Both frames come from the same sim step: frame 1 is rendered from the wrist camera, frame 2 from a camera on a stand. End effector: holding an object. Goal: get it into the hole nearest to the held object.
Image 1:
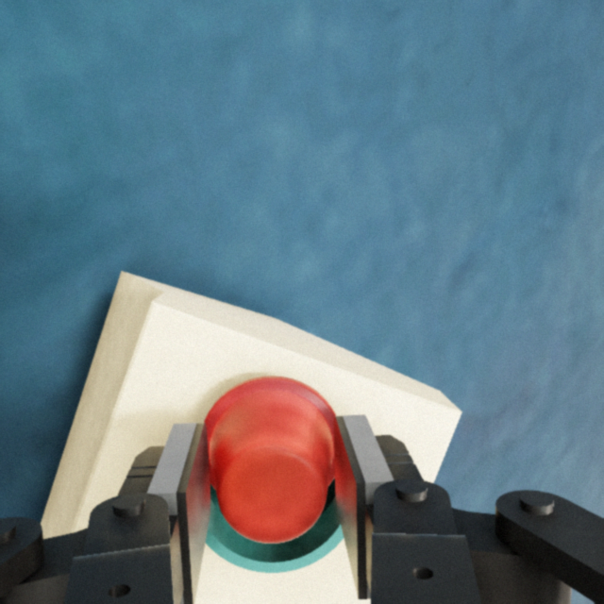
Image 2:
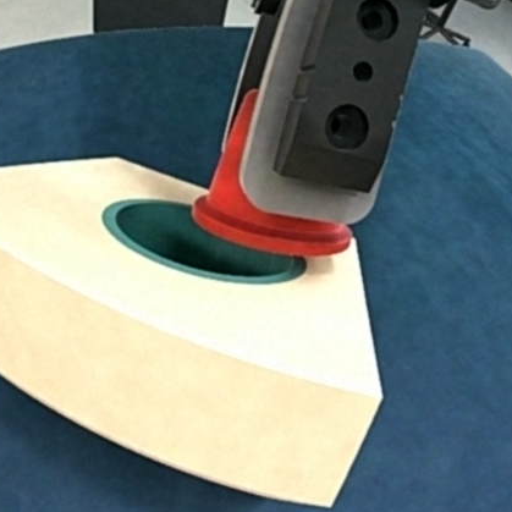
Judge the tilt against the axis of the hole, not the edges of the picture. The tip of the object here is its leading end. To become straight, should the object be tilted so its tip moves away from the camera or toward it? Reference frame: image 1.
It should be tilted so its tip moves away from the camera.

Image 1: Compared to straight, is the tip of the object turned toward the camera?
Yes

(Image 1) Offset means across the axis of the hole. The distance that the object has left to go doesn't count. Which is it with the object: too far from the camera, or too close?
Too close to the camera, 13.1 mm.

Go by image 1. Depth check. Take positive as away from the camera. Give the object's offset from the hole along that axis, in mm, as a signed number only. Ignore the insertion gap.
-13.1

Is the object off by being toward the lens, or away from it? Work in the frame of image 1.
Toward the lens, 13.1 mm.
